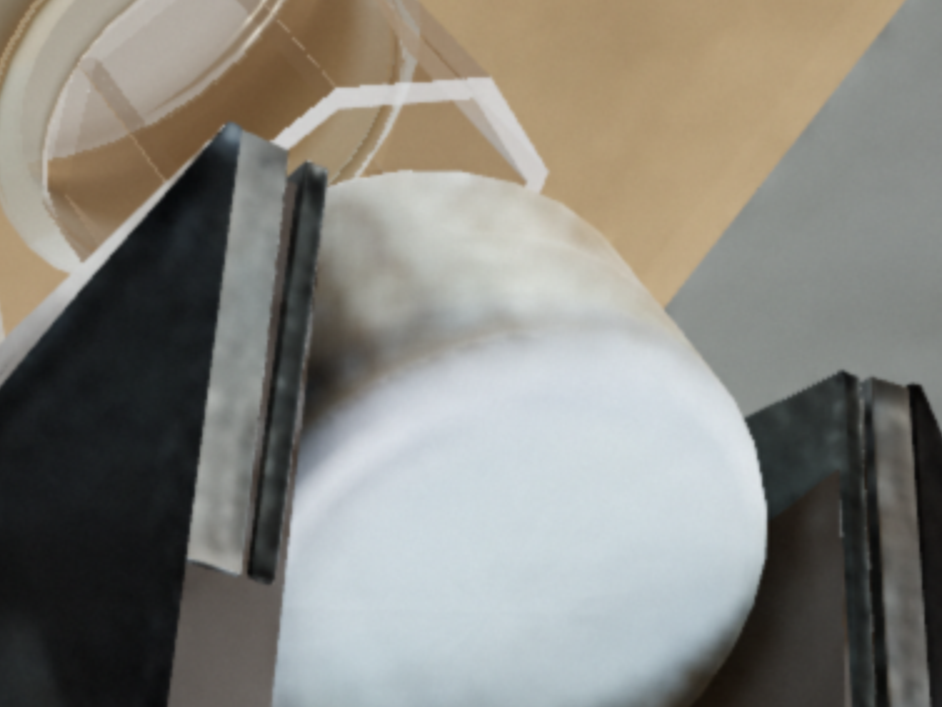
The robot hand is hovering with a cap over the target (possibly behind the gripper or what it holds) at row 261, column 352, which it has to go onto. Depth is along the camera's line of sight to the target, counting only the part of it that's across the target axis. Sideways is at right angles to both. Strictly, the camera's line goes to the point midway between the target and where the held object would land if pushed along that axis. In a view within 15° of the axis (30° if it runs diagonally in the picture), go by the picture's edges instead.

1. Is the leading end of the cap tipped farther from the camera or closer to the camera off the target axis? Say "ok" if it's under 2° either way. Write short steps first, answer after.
If it were straight, the cap would be seen about 56° from end-on
It's seen about 36° from end-on
Its rear end leans 56 - 36 = 20° closer to the camera, so its leading end points farther from the camera
Answer: farther
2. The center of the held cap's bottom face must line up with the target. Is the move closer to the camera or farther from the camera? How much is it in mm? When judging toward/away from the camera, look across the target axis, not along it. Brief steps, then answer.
Leading end at (389, 424), target at (352, 261)
Gap along the axis ≈ 8.3 mm
Pushed straight on, it lands at (320, 331)
Its miss has a component of 35.9 px farther from the camera
Scale that way ≈ 10.3 px/mm
Offset = 35.9 / 10.3 = 3.5 mm
Answer: closer, 3.5 mm
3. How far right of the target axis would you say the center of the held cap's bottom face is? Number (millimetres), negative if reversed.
-4.0
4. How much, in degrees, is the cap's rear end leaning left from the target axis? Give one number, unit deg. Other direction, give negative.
4
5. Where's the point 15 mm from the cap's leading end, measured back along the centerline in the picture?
(471, 575)
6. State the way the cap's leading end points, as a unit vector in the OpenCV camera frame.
[-0.27, -0.47, 0.84]
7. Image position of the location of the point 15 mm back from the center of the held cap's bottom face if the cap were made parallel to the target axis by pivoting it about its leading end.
(531, 612)
